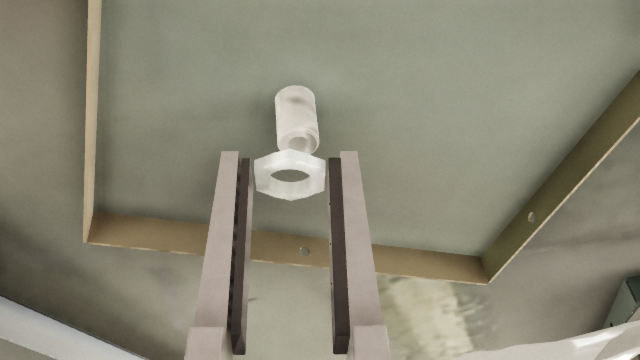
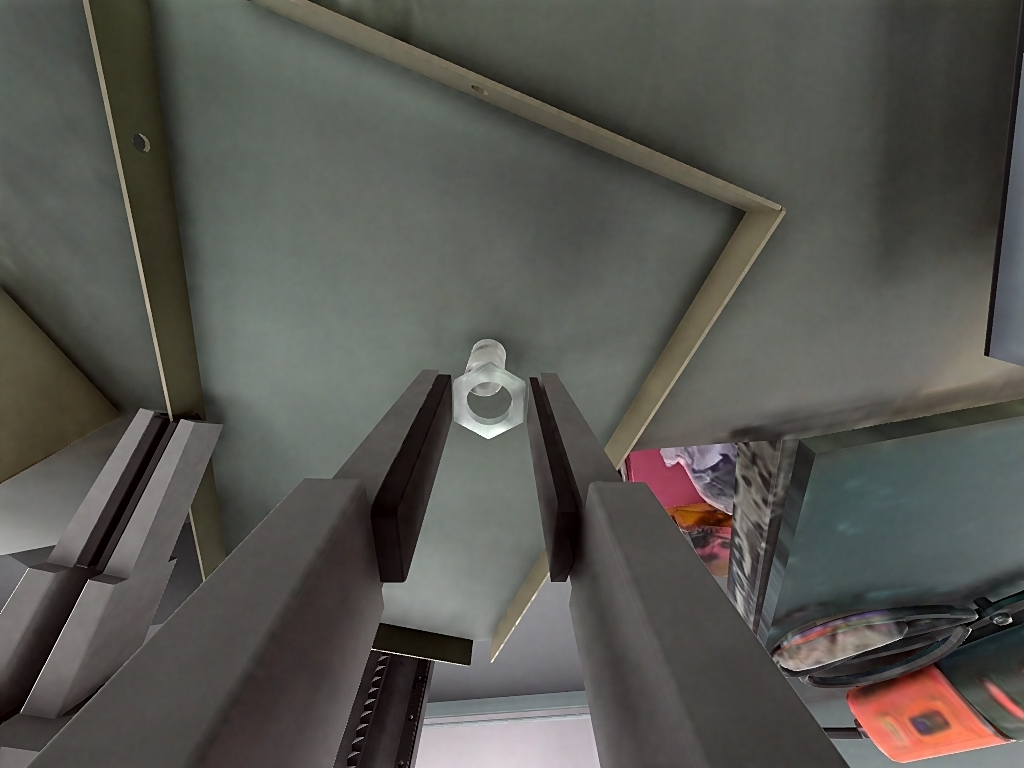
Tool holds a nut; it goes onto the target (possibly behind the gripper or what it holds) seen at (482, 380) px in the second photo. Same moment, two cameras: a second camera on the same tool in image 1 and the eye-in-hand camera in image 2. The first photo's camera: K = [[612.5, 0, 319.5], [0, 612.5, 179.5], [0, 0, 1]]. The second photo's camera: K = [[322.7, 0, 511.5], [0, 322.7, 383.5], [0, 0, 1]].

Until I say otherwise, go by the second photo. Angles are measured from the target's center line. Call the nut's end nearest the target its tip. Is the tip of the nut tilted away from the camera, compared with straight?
Yes

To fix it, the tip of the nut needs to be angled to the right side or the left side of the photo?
It needs to be angled to the right side.

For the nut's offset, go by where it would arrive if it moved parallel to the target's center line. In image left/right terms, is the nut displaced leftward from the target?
No

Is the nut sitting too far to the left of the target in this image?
No

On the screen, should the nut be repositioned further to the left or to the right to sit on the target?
It should be repositioned further to the left.
